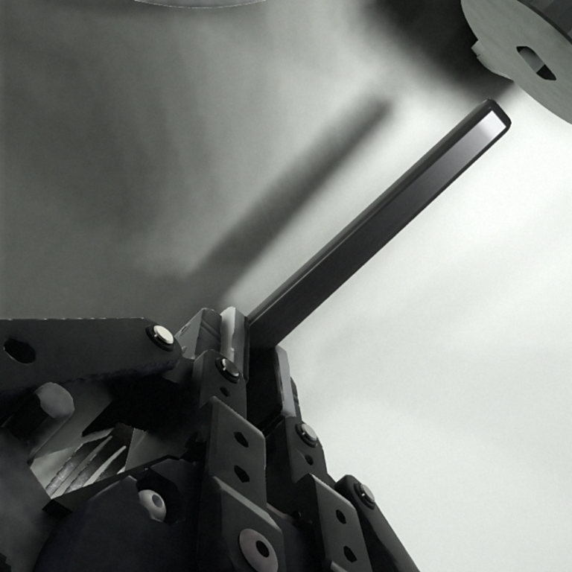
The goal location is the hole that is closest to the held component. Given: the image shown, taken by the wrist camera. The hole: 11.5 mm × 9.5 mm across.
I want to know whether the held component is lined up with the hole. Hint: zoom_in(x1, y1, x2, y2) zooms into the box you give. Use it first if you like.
zoom_in(372, 0, 572, 200)
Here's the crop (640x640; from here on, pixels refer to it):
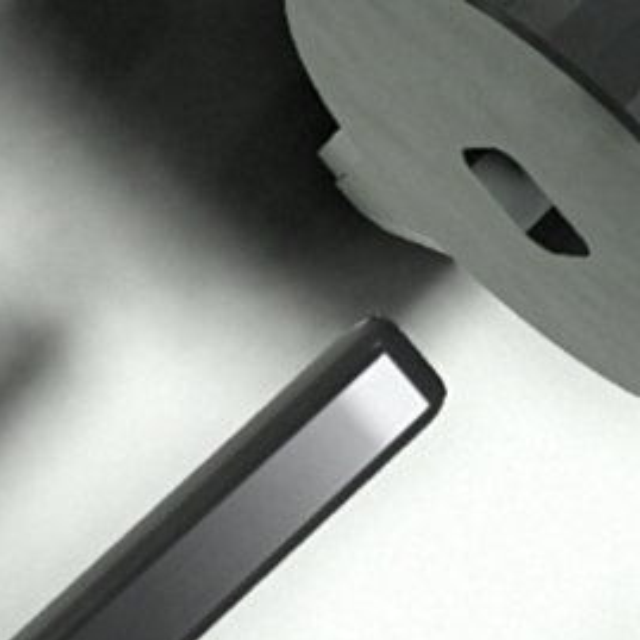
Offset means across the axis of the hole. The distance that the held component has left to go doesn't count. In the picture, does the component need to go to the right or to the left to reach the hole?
It needs to go to the left.
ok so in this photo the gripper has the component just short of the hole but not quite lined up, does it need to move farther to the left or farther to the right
farther to the left
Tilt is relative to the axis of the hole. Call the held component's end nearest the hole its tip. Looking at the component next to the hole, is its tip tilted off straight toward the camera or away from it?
Its tip is tilted off toward the camera.
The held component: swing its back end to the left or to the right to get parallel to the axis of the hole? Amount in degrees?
Right, 3°
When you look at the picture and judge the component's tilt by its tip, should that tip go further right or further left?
The tip should go further left.
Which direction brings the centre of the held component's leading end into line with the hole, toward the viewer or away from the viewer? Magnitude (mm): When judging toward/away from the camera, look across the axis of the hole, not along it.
Away, 1 mm
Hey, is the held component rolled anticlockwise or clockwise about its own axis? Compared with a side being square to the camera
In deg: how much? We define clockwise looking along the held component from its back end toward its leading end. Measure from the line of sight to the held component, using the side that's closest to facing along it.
Clockwise, 18°
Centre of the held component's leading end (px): (417, 350)
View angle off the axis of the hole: 74°
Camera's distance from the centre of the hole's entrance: 17.5 cm
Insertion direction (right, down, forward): [0.68, -0.70, -0.20]
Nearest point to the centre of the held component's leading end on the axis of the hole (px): (395, 333)
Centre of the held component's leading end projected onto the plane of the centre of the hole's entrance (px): (547, 218)
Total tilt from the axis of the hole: 5°
